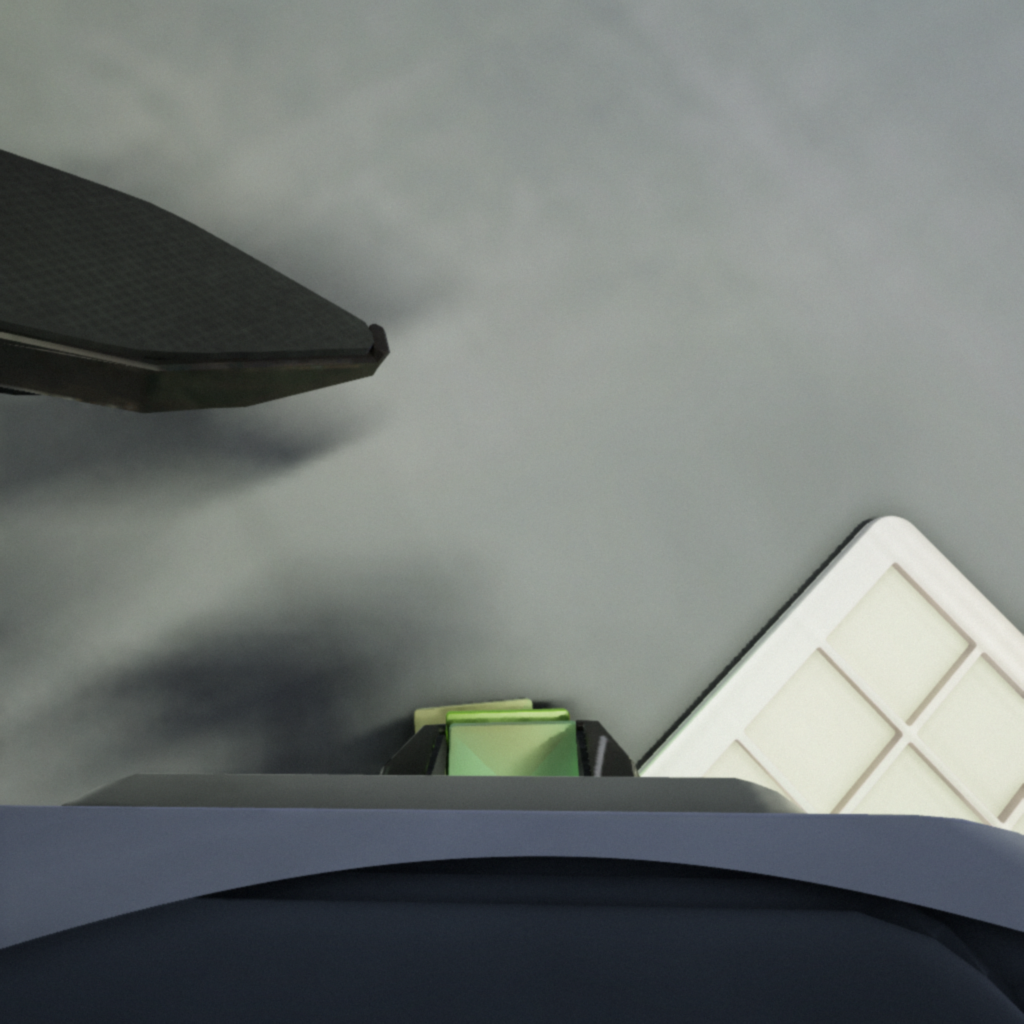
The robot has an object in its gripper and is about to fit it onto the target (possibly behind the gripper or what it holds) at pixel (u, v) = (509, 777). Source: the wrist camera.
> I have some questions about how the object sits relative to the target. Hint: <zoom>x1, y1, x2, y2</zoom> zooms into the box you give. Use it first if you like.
<zoom>390, 620, 640, 870</zoom>
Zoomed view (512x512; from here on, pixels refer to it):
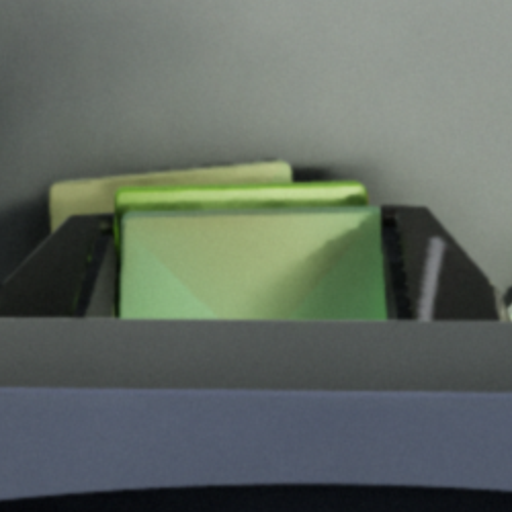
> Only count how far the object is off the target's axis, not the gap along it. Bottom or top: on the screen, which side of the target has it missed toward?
bottom
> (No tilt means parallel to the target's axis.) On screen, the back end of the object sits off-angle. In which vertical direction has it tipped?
Down
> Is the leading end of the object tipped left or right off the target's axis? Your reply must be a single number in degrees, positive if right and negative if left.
-2
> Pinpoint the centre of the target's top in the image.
(243, 321)
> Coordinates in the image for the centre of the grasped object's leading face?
(251, 343)
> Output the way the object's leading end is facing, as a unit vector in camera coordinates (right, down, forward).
[-0.14, 0.09, 0.99]
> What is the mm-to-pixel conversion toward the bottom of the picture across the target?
10.3
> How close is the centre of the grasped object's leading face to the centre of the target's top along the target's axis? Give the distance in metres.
Hard to tell when looking along the axis: probably 0.0000 to 0.0070 m. A look from the side would help.
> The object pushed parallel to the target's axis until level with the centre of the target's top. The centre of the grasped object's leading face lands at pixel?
(248, 336)
